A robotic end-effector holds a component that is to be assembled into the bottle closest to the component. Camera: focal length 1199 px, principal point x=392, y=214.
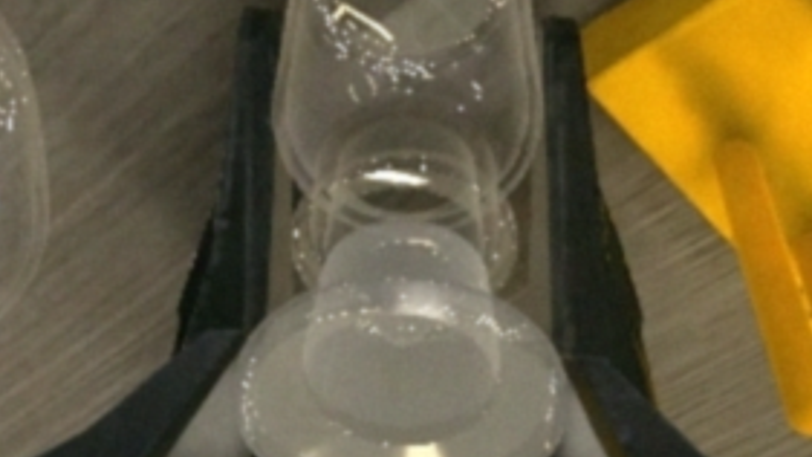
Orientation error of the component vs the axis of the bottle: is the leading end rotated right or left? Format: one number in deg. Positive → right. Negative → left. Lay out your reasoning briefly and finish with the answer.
Leading end at x=404, y=282
20 mm back along its center line: x=399, y=401
If it were straight, that would be at x=402, y=402
The difference has a component of 2.5 px left
At about 8.66 px/mm, that's 2.5 / 8.66 = 0.3 mm
Its back end leans asin(0.3 / 20) = 1° that way, so its leading end points right
Final answer: 1
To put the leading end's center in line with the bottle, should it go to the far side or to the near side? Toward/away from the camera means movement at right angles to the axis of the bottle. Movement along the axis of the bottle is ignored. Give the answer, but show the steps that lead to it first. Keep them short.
Leading end at x=404, y=282, bottle at x=403, y=253
Gap along the axis ≈ 17.7 mm
Pushed straight in, it lands at x=406, y=193
Its miss has a component of 59.6 px to the near side
Scale that way ≈ 5.28 px/mm
Offset = 59.6 / 5.28 = 11.3 mm
Final answer: Far side
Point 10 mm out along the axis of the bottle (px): x=402, y=301
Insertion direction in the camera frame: [0.02, -0.65, 0.76]
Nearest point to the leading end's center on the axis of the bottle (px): x=401, y=342
